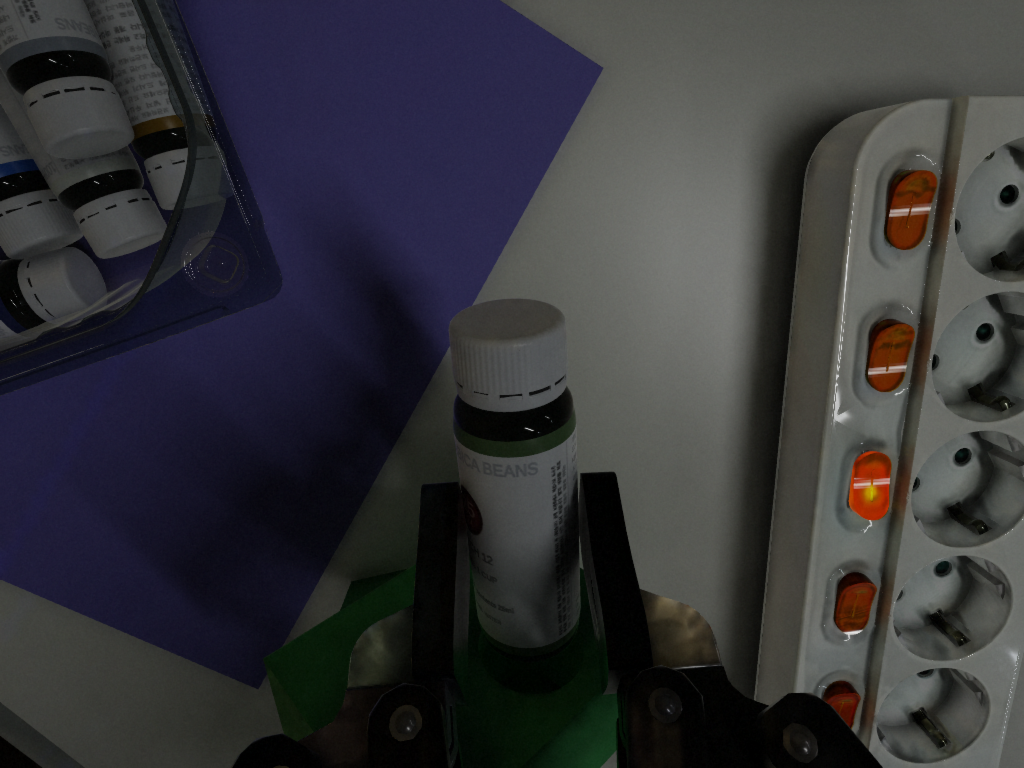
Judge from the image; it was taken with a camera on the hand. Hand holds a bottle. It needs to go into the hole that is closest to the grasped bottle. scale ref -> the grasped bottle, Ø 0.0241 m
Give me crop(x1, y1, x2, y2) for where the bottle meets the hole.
crop(330, 318, 780, 768)
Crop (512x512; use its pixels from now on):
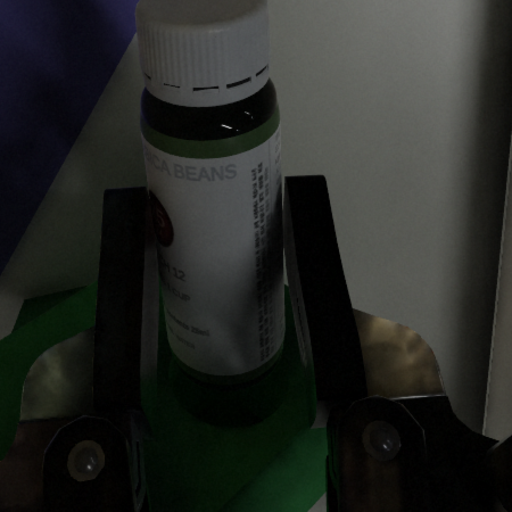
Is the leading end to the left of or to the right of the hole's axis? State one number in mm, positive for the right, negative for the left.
-0.6
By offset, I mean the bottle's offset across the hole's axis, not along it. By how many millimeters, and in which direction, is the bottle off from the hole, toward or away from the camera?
1.7 mm away from the camera
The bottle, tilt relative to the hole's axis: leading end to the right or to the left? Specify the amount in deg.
Right, 5°
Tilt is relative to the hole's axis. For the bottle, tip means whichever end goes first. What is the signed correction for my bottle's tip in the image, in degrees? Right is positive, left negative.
-5°
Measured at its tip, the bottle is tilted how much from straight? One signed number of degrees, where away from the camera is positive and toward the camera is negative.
-2°
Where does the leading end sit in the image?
[227, 350]
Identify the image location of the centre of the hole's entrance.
[229, 371]
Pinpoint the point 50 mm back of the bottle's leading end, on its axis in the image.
[212, 151]
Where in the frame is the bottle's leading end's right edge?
[282, 350]
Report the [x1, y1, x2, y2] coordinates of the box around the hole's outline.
[169, 323, 290, 427]
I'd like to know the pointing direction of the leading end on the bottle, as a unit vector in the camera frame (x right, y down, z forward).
[0.07, 0.88, 0.47]
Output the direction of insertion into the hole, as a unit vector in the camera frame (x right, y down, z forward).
[-0.02, 0.86, 0.51]
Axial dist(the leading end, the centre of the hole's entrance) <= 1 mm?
No
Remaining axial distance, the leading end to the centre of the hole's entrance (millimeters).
4.7 mm
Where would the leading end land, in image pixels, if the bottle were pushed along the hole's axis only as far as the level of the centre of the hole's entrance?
[226, 364]
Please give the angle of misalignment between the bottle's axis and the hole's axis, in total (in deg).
5°
